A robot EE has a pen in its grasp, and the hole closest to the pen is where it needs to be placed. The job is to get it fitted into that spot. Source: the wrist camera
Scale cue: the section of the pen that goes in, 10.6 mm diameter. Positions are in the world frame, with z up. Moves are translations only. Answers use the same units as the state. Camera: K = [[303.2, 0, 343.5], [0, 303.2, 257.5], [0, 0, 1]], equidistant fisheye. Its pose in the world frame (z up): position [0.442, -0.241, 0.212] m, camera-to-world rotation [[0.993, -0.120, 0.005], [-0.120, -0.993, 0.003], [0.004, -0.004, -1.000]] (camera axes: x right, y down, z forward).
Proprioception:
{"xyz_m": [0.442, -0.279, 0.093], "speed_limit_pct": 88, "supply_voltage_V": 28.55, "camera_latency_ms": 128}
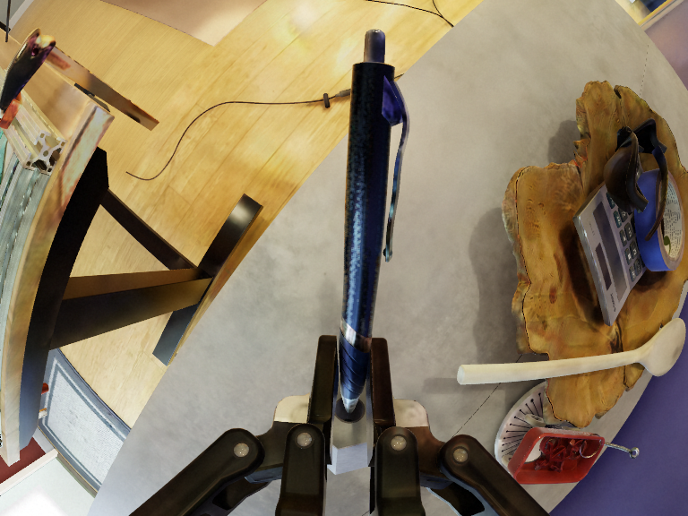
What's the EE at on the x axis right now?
0.442 m
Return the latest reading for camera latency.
128 ms
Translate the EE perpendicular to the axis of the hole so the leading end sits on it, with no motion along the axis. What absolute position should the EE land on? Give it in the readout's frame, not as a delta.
[0.442, -0.278, 0.092]
